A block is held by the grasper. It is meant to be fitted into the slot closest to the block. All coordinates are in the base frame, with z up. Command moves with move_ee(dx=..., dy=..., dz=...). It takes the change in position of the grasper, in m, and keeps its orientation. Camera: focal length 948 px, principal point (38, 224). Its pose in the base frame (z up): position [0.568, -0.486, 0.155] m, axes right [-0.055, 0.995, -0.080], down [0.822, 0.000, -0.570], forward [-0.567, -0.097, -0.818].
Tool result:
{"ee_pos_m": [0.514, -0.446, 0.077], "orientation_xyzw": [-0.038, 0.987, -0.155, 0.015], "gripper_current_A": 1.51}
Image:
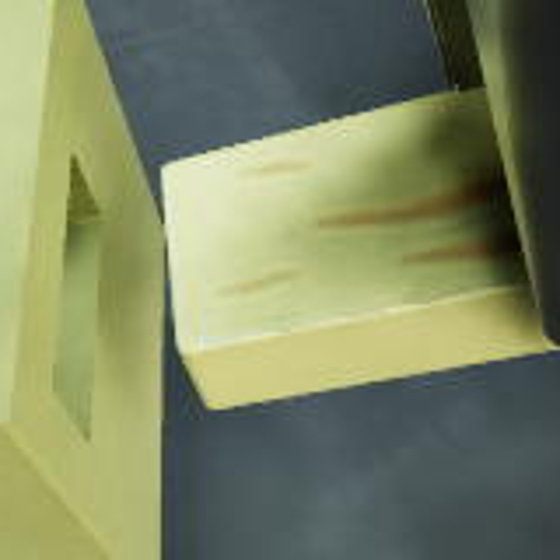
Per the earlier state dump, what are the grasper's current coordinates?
[0.514, -0.446, 0.077]
